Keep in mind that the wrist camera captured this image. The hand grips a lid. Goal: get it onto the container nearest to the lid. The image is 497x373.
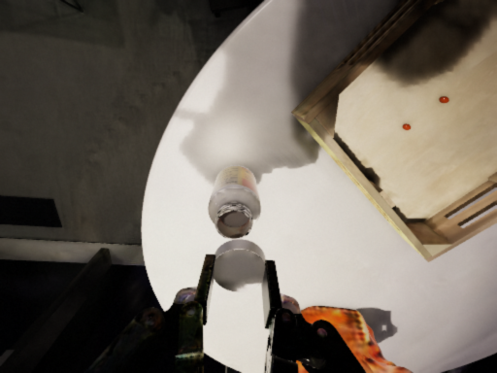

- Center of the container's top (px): (233,225)
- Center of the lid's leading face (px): (239,260)
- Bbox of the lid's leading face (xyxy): [213, 239, 265, 280]
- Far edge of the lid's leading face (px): (238,280)
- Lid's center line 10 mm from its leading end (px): (239,270)
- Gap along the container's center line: 4.14 cm
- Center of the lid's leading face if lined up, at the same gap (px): (232,258)
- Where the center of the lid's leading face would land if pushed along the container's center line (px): (239,227)
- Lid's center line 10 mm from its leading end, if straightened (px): (239,271)
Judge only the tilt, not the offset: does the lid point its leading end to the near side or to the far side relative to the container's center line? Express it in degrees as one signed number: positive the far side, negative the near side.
5
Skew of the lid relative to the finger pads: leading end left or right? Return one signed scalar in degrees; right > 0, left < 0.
0
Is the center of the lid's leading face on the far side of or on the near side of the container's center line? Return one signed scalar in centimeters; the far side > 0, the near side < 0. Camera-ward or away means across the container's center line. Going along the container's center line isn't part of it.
0.23
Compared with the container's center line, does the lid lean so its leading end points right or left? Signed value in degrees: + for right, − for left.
1
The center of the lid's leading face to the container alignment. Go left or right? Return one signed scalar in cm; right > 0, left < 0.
-0.57
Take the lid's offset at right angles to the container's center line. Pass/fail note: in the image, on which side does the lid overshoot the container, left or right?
Right
